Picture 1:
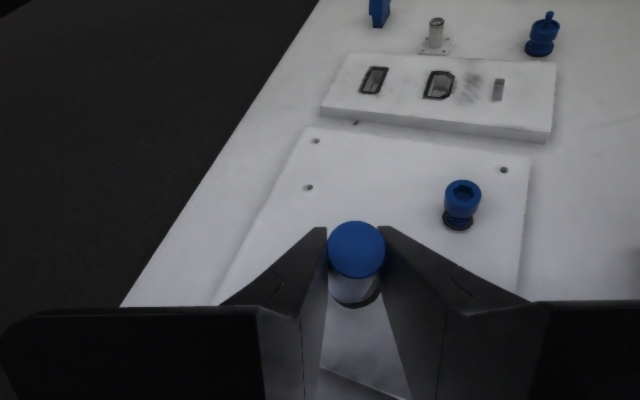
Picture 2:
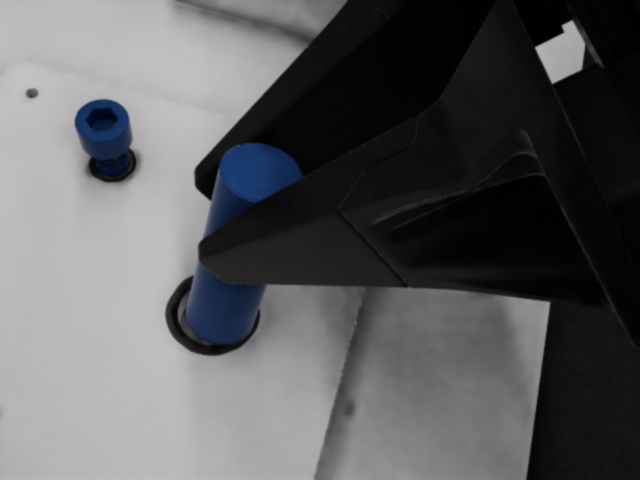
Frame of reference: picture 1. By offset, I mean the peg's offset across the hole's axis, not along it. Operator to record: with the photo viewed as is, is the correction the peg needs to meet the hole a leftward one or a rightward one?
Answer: Rightward
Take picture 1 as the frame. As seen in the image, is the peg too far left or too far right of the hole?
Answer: Too far left
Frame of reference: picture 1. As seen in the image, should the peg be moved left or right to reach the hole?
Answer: Right
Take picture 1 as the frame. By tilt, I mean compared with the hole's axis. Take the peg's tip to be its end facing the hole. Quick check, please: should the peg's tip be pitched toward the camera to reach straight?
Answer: Yes
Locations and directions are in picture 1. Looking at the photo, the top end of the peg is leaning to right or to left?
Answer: right
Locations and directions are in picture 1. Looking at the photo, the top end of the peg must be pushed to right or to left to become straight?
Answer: left
